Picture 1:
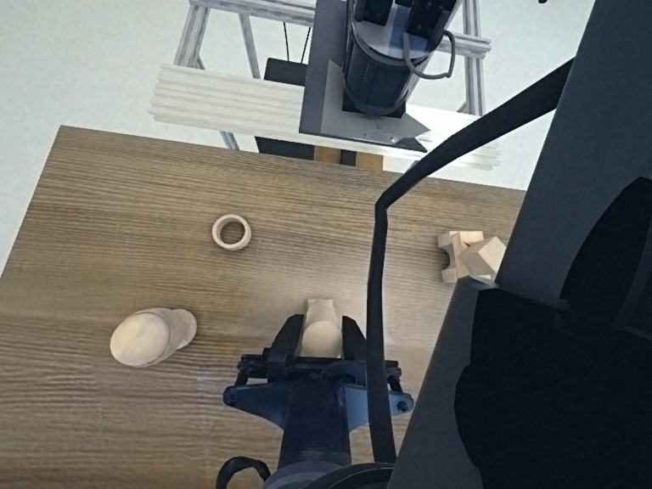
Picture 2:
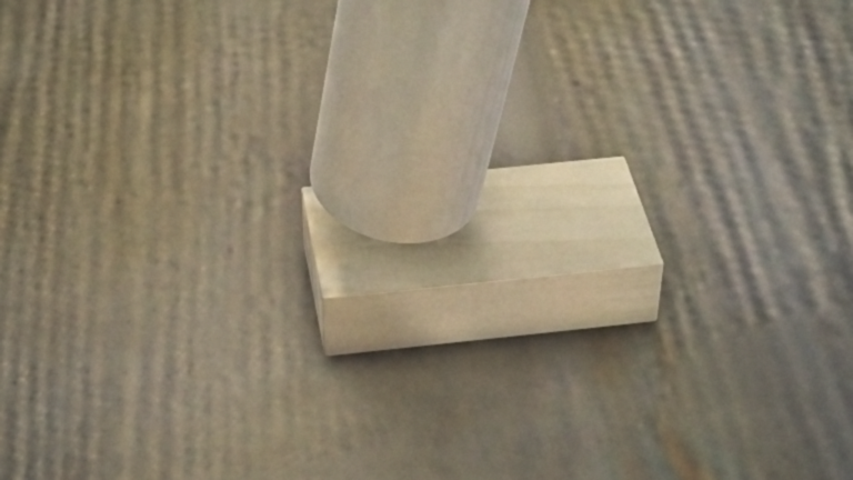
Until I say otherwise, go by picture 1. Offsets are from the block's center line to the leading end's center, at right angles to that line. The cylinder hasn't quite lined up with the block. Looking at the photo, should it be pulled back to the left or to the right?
It should be pulled back to the left.

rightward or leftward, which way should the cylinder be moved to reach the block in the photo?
leftward

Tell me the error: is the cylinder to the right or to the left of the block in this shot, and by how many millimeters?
To the right, 1.0 millimeters

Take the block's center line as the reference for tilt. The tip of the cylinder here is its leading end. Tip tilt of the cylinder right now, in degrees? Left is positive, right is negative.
-4.3°

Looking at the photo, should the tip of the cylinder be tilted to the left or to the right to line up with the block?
To the left.

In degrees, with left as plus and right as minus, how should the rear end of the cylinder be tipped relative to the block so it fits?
-4.3°

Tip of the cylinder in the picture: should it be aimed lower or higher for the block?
lower

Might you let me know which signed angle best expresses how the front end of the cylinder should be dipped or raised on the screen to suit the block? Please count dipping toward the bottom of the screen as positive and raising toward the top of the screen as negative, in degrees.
+8.0°

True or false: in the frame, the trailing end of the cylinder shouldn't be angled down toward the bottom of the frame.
True

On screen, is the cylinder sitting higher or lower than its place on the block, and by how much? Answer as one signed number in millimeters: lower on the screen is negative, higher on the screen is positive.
+15.0 mm
